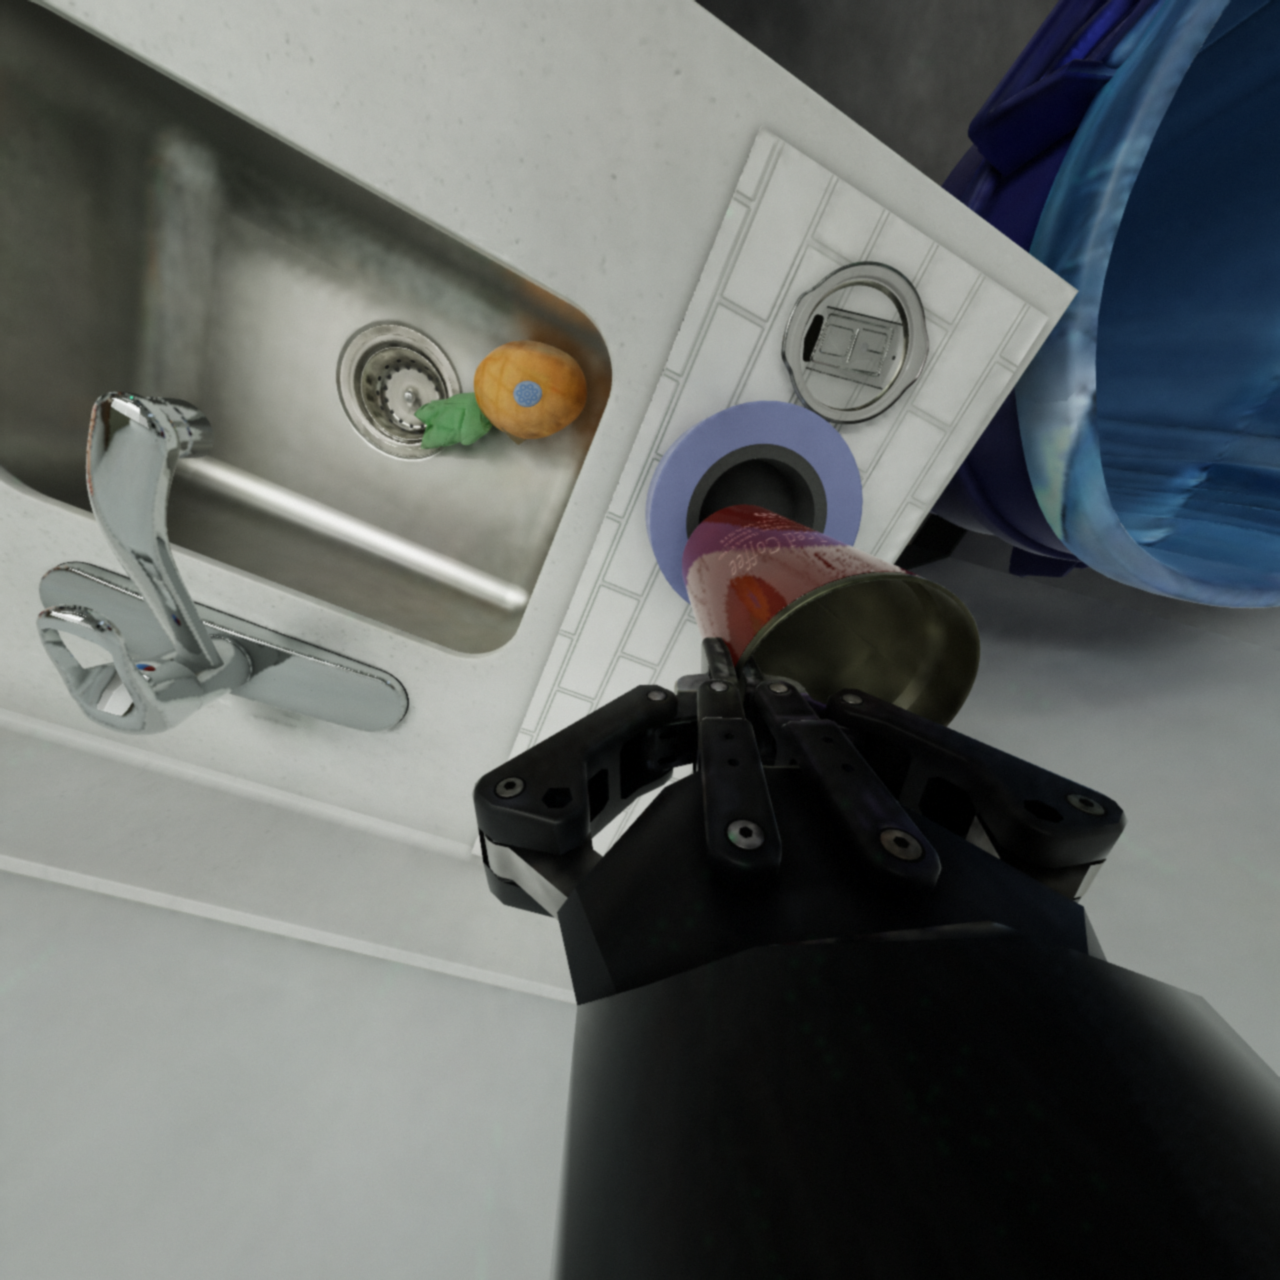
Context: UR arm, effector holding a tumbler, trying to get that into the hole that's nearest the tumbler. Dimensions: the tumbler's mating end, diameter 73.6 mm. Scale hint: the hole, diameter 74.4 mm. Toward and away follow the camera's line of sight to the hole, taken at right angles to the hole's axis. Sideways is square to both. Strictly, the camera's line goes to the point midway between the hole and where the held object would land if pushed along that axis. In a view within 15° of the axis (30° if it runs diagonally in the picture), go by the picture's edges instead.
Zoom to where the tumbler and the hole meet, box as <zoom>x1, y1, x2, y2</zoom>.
<zoom>530, 410, 930, 810</zoom>
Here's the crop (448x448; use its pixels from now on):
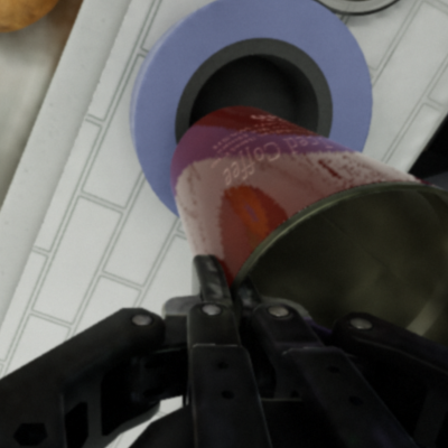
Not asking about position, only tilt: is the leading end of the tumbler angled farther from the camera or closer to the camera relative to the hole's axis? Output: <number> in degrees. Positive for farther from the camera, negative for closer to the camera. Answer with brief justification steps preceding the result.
If it were straight, the tumbler would be seen about 19° from end-on
It's seen about 26° from end-on
Its back end leans 26 - 19 = 7° farther from the camera, so its leading end points closer to the camera
Answer: -7
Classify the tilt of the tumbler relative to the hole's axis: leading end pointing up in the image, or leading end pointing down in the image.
up
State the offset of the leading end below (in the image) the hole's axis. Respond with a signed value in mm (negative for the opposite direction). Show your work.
Leading end at (231, 169), hole at (253, 124)
Gap along the axis ≈ 16.7 mm
Pushed straight in, it lands at (224, 163)
Its miss has a component of 48.7 px down in the image
Scale that way ≈ 1.82 px/mm
Offset = 48.7 / 1.82 = 26.8 mm
Answer: +26.8
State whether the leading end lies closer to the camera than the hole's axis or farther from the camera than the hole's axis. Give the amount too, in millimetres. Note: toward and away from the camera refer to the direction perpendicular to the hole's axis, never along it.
2.5 mm closer
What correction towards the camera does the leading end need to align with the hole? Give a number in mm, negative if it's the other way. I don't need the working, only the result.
-2.5
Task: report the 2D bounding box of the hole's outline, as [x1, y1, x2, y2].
[189, 54, 318, 188]
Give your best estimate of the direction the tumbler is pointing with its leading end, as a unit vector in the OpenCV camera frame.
[-0.10, -0.48, 0.87]
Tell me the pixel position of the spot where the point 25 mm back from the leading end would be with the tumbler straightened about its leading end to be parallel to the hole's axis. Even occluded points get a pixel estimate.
(243, 179)
